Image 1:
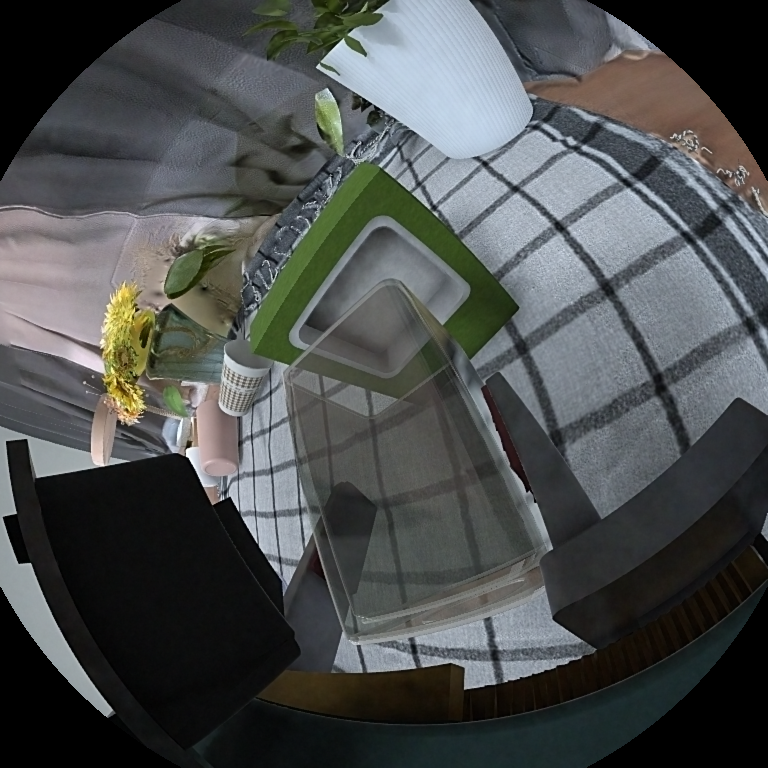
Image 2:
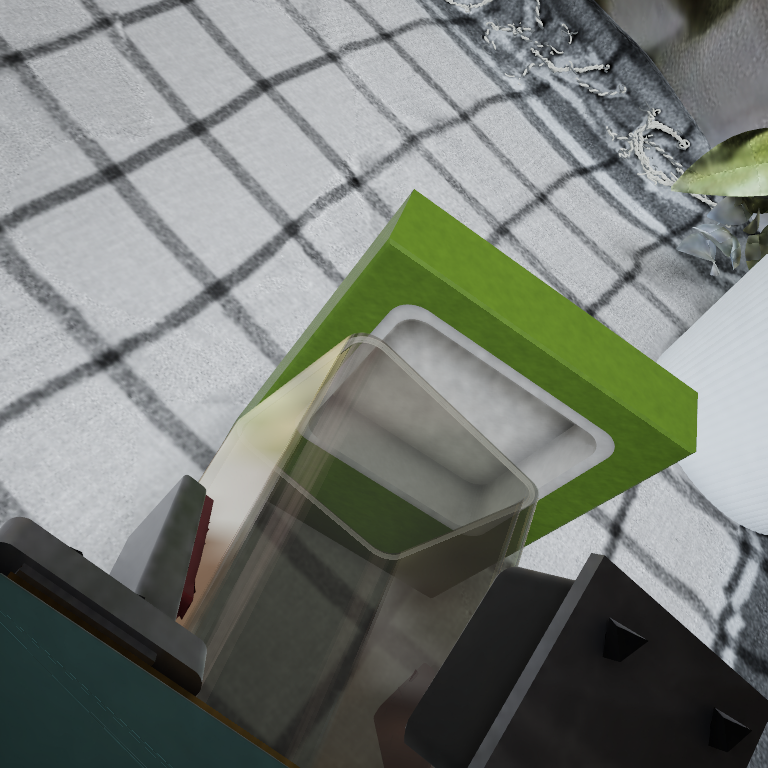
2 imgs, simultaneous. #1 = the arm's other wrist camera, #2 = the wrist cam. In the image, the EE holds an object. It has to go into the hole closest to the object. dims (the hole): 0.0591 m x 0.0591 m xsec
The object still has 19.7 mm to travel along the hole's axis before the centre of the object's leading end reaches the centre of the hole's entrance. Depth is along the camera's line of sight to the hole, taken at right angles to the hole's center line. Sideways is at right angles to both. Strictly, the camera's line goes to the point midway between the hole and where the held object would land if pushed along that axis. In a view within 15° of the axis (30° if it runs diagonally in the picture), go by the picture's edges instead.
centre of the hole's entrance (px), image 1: (386, 311)
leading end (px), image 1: (378, 363)
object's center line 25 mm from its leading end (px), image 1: (398, 412)
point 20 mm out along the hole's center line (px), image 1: (405, 338)
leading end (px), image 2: (378, 460)
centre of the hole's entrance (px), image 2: (442, 436)
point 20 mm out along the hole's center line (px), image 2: (423, 495)
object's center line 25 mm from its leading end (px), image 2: (340, 540)
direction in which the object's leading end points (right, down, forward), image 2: [0.32, -0.63, 0.70]
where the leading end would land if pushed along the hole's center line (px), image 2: (401, 402)
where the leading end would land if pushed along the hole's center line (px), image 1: (363, 334)

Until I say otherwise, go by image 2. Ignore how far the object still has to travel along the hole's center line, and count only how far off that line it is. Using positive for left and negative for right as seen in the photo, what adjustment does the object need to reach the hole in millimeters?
-13.1 mm

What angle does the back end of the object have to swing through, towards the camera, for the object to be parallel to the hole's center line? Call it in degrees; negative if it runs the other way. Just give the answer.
-3

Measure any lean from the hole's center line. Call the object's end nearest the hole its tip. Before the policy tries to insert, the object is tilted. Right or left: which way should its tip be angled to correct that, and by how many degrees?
Left, 3 degrees

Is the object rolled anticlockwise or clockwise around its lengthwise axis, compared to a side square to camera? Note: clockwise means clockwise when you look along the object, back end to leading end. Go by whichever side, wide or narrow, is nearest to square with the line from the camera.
clockwise

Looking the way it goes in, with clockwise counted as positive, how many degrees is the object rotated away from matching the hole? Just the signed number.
+10

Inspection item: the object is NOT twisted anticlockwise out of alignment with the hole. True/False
True

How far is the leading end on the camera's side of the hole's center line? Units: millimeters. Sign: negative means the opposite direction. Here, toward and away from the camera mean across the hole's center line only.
6.8

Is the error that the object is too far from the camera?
No

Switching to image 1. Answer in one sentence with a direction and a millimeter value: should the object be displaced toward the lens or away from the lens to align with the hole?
It should be displaced 4.5 mm toward the lens.

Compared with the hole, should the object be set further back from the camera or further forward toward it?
Further forward
